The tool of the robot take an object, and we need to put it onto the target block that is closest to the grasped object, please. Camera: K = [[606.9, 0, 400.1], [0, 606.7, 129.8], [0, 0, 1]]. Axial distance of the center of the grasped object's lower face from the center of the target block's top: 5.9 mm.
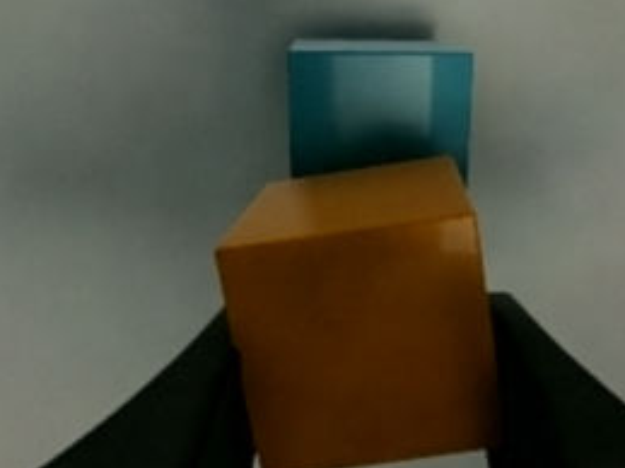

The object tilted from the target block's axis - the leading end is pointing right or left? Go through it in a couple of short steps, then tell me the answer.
Leading end at (373, 255)
30 mm back along its center line: (367, 322)
If it were straight, that would be at (389, 327)
The difference has a component of 20.1 px left
At about 5.88 px/mm, that's 20.1 / 5.88 = 3.4 mm
Its tail end leans asin(3.4 / 30) = 7° that way, so its leading end points right
Final answer: right

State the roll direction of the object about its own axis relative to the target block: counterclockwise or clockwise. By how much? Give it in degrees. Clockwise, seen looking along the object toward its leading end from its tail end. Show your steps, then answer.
Across its leading end, its midline runs from (283, 268) to (463, 242)
Matched to the target block, that would run from (281, 254) to (464, 257)
So it's rolled about 9° counterclockwise
Final answer: counterclockwise, 9°

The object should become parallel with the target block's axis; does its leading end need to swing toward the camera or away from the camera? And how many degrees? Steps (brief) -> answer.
Leading end at (373, 255)
30 mm back along its center line: (367, 322)
If it were straight, that would be at (389, 327)
The difference has a component of 11.2 px toward the camera
At about 5.25 px/mm, that's 11.2 / 5.25 = 2.1 mm
Its tail end leans asin(2.1 / 30) = 4° that way, so its leading end points away from the camera
Final answer: toward, 4°

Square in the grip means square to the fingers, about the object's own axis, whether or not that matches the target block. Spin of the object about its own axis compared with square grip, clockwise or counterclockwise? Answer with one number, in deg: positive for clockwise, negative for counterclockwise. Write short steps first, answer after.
Across its leading end, its midline runs from (283, 268) to (463, 242)
Square in the fingers, that would run from (281, 253) to (464, 257)
So it's rolled about 10° counterclockwise
Final answer: -10

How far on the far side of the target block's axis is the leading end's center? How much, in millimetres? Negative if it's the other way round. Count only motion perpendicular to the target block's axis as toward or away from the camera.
22.3

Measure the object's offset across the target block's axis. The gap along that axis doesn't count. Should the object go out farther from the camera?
No

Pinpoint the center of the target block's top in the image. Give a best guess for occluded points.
(381, 142)

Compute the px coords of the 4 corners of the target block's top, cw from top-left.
(286, 49), (475, 51), (467, 226), (289, 232)

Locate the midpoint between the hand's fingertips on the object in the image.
(375, 323)

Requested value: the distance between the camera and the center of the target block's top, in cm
13.4 cm

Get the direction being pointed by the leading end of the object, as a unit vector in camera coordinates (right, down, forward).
[-0.01, -0.17, 0.98]

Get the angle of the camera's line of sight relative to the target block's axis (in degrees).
15°

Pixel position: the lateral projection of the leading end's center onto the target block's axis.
(384, 149)

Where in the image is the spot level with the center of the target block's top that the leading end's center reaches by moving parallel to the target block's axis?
(370, 245)
